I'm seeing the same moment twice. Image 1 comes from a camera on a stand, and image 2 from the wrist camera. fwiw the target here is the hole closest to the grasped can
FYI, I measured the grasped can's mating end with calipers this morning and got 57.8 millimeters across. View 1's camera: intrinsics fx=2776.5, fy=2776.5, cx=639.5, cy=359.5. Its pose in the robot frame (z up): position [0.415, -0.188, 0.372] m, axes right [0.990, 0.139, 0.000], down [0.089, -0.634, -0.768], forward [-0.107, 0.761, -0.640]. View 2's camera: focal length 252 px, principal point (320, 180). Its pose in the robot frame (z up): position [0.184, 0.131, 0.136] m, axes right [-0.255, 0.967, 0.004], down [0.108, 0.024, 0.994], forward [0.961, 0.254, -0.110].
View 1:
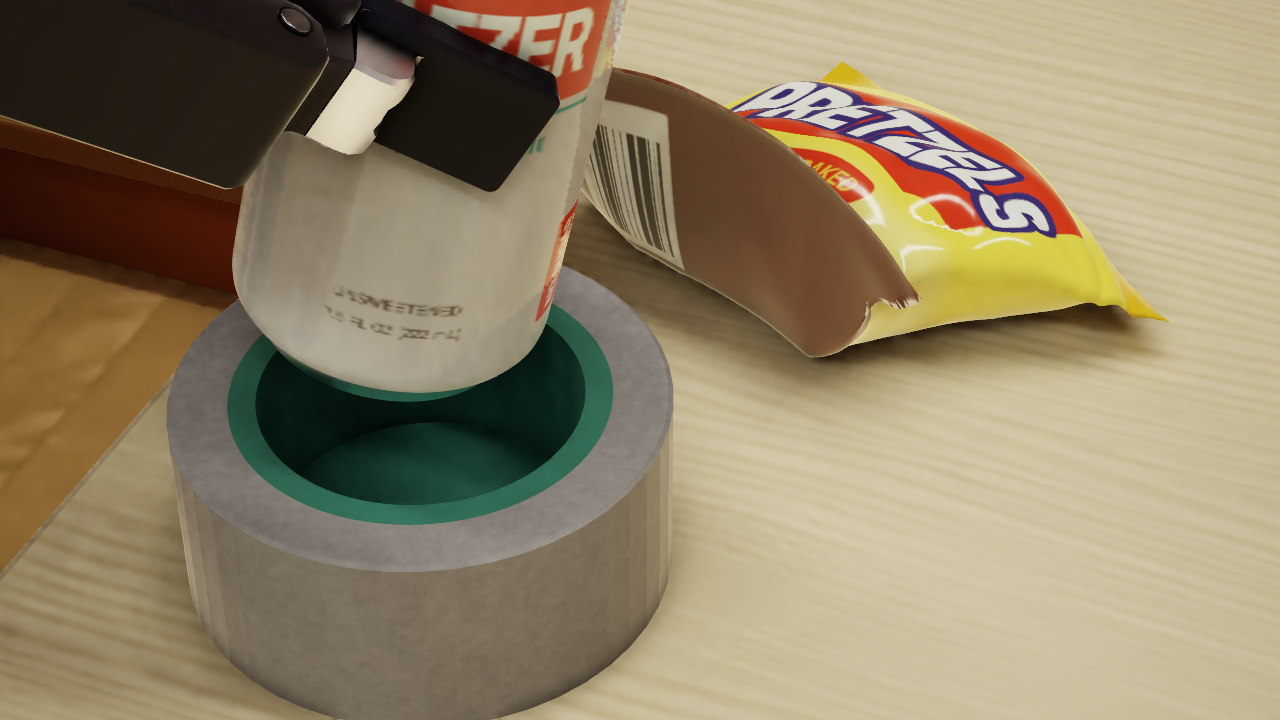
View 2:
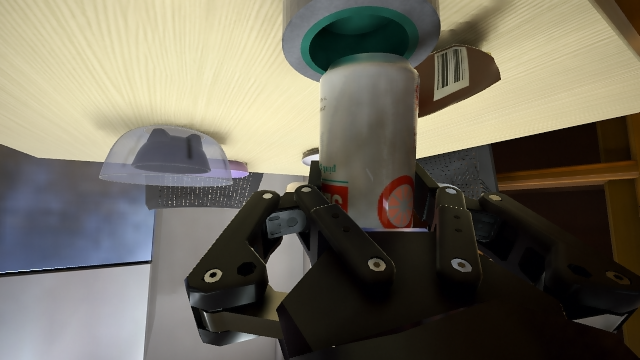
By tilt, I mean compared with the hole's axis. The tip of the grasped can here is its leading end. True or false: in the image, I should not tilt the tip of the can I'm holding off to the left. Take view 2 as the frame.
False
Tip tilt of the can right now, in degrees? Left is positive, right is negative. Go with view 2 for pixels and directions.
-3°
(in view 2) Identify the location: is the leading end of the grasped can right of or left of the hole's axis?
Right
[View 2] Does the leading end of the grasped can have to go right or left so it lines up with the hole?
Left
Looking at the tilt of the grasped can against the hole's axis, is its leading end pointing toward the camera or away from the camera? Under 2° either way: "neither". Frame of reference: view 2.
Toward
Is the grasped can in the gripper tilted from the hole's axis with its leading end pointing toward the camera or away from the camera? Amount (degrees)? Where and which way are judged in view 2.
Toward, 12°
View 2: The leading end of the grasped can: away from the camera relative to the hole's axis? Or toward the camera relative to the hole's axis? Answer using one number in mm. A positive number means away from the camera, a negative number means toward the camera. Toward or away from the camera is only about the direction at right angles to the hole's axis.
-4.7
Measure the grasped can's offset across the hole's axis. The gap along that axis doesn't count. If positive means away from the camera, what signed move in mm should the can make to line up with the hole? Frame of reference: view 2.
+4.7 mm
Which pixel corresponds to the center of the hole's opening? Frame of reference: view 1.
(420, 393)
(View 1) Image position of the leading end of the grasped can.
(383, 320)
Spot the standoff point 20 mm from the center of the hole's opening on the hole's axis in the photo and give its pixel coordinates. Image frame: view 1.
(415, 308)
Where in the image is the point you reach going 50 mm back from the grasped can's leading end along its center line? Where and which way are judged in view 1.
(430, 96)
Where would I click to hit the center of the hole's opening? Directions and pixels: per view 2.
(357, 51)
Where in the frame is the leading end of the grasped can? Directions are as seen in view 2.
(368, 67)
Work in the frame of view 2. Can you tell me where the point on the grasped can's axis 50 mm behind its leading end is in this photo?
(365, 151)
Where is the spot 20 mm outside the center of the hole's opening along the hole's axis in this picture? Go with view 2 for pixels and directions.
(358, 82)
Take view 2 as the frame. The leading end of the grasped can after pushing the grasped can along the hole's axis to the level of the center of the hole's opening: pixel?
(367, 45)
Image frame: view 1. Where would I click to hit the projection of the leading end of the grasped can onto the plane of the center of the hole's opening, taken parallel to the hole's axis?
(388, 377)
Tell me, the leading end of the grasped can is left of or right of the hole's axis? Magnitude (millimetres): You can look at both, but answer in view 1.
Left, 5.8 mm
